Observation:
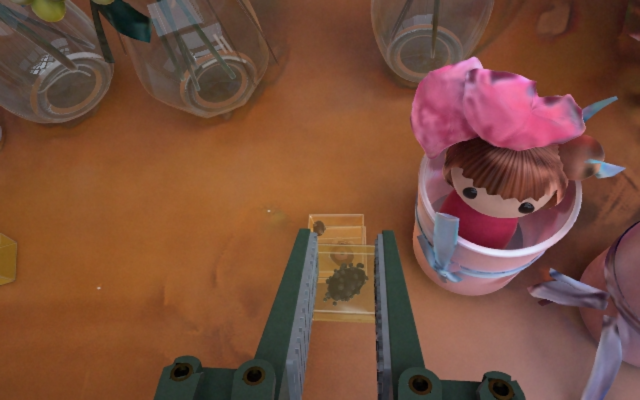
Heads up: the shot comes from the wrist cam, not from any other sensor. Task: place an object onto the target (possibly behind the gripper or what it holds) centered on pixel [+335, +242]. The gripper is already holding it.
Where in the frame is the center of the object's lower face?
(346, 286)
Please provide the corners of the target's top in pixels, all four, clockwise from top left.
(308, 213), (364, 213), (363, 273), (304, 272)
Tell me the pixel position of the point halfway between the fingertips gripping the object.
(345, 256)
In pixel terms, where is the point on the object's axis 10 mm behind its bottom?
(345, 280)
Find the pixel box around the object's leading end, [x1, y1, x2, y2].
[311, 252, 379, 323]
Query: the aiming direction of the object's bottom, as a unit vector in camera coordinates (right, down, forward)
[0.08, 0.42, 0.90]
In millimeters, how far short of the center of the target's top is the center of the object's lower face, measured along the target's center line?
17.5 mm
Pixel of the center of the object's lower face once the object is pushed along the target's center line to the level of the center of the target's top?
(349, 294)
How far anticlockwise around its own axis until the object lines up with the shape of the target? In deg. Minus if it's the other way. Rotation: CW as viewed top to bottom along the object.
0
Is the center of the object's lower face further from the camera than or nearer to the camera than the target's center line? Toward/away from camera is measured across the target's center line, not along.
nearer
